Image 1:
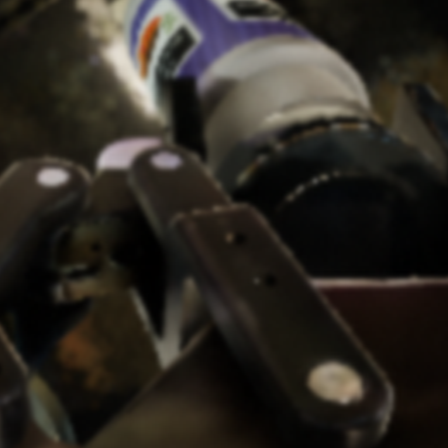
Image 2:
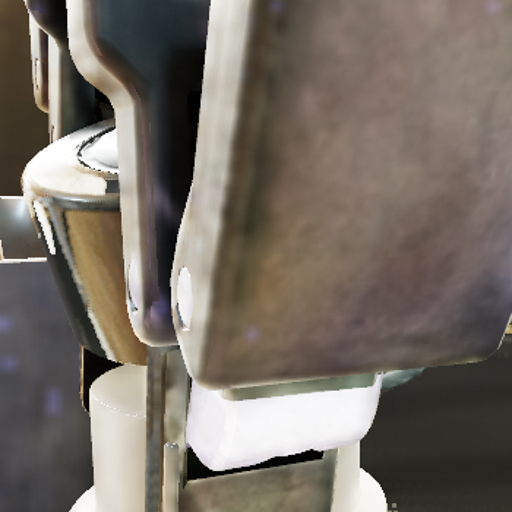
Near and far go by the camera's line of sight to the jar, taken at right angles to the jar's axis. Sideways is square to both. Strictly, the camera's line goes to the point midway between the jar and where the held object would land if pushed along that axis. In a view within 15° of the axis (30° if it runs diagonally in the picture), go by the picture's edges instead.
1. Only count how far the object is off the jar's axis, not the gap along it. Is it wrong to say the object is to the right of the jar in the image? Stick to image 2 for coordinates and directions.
No
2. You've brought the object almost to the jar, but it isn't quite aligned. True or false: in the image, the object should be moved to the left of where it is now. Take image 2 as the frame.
True
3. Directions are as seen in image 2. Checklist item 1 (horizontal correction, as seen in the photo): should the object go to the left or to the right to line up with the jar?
Left
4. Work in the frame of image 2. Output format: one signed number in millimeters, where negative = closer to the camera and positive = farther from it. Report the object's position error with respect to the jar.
-4.9
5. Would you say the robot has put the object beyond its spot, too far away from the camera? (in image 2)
No
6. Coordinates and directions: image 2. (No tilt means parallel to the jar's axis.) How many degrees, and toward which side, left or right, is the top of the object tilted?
11 degrees, left
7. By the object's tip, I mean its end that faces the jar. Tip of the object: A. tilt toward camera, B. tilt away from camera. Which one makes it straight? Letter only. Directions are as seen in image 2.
A
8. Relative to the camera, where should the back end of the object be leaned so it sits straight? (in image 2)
Away from the camera
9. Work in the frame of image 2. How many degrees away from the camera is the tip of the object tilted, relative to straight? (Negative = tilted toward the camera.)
14°
